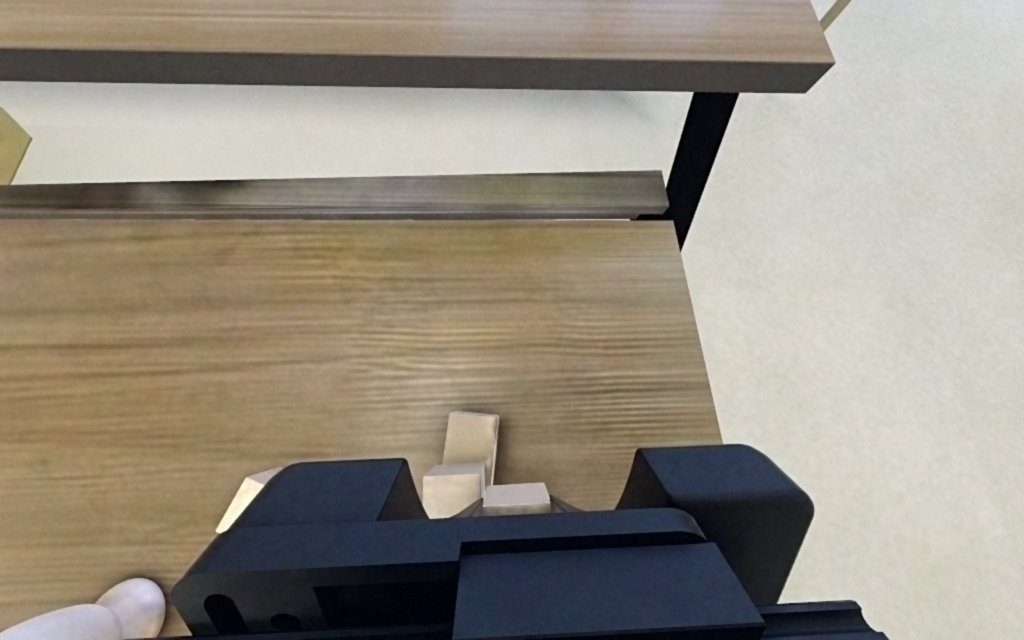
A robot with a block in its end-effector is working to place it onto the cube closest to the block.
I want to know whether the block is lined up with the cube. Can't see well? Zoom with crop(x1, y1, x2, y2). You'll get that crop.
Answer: crop(410, 330, 720, 640)
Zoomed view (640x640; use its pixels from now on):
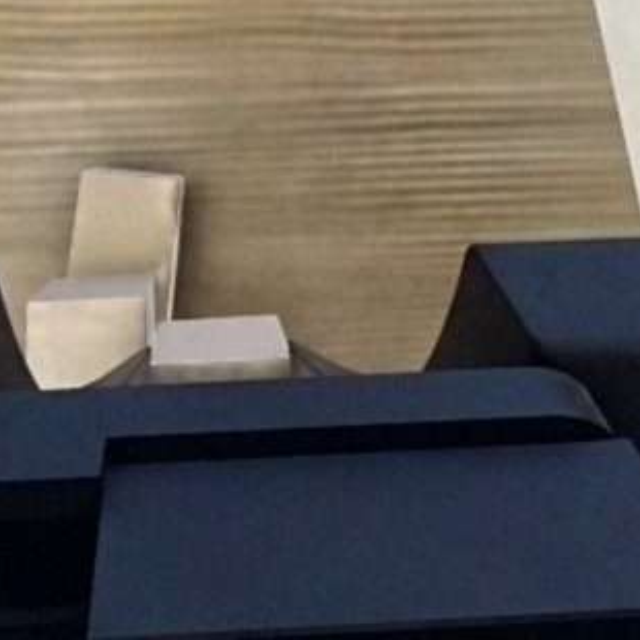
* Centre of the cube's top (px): [86, 366]
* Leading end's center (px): [220, 385]
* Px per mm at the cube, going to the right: 4.2
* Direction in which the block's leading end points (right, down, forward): [-0.02, 0.22, 0.98]
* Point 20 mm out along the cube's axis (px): [72, 398]
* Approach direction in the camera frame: [-0.03, 0.24, 0.97]
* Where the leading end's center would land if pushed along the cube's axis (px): [219, 383]
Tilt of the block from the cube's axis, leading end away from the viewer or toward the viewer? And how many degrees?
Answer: 2° toward
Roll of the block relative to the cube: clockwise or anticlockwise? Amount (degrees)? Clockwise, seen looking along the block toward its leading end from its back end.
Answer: 0°
